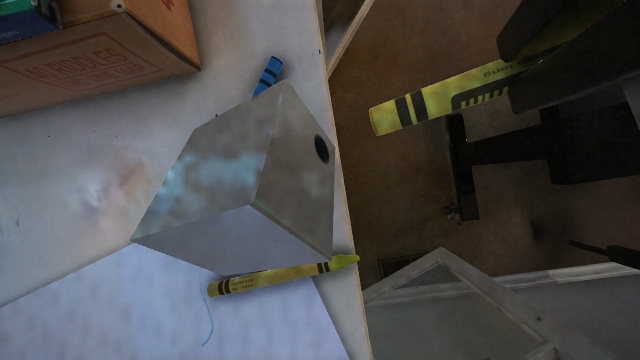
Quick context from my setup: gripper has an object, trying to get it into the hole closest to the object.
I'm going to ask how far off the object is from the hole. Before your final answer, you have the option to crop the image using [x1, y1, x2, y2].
[260, 10, 510, 260]
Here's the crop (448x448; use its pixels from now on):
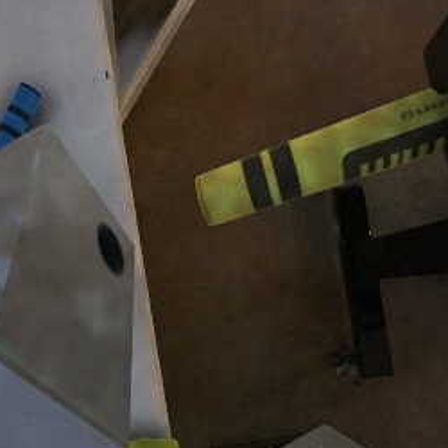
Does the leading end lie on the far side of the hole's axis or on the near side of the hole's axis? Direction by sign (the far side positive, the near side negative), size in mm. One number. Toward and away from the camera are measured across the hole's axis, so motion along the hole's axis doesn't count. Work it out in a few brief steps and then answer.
Leading end at [202, 202], hole at [111, 249]
Gap along the axis ≈ 19.0 mm
Pushed straight in, it lands at [100, 241]
Its miss has a component of 7.5 px to the near side
Scale that way ≈ 2.14 px/mm
Offset = 7.5 / 2.14 = 3.5 mm
Answer: -3.5
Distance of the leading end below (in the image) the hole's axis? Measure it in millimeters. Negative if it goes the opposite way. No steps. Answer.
-2.1
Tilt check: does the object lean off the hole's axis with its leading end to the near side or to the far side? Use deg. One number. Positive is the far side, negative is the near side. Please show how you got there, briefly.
If it were straight, the object would be seen about 81° from end-on
It's seen about 81° from end-on
Its rear end leans 81 - 81 = 0°
Answer: 0
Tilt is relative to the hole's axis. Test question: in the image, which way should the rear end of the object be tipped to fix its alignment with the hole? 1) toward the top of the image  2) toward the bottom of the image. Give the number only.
1
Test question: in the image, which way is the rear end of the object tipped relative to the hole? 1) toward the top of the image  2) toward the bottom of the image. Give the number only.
2
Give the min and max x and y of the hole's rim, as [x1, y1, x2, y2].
[98, 225, 123, 273]
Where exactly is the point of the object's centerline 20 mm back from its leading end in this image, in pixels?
[342, 153]
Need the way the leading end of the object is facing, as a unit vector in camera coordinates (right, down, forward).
[-0.88, 0.24, 0.42]
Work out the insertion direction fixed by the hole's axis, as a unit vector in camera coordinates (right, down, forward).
[-0.86, 0.27, 0.43]
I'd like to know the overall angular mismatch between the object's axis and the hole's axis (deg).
2
